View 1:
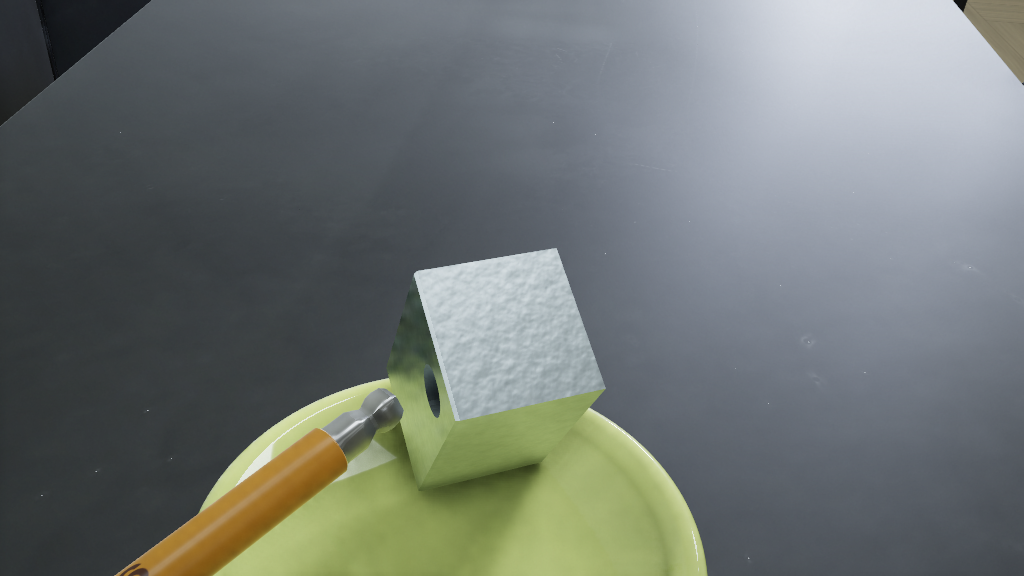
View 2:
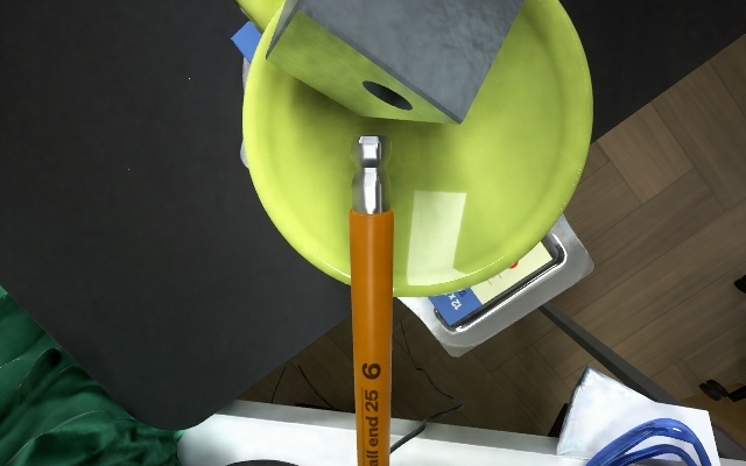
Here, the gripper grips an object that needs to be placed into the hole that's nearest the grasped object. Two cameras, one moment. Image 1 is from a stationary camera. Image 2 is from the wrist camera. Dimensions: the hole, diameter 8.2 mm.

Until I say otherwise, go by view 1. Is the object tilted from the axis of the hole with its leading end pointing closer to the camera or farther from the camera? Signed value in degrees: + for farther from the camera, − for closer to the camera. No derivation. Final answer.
12.7
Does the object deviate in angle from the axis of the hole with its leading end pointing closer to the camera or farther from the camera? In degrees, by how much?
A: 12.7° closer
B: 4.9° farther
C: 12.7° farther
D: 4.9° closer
C
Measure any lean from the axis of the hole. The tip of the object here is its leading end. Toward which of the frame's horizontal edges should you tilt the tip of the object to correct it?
Toward the bottom edge
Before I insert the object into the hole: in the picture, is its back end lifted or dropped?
Dropped
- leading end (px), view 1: x=393, y=401
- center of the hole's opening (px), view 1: x=431, y=391
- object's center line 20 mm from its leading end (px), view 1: x=283, y=484
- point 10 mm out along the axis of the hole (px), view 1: x=366, y=404
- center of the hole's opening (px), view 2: x=387, y=96
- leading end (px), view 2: x=370, y=135
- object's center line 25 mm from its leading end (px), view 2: x=371, y=280
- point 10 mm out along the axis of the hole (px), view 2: x=358, y=159
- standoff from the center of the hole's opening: 6 mm
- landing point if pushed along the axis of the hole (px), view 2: x=387, y=97
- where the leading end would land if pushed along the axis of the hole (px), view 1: x=431, y=393
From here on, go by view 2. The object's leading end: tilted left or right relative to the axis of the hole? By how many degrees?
25.9° left
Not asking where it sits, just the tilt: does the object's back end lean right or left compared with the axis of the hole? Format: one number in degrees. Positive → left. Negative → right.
-25.9
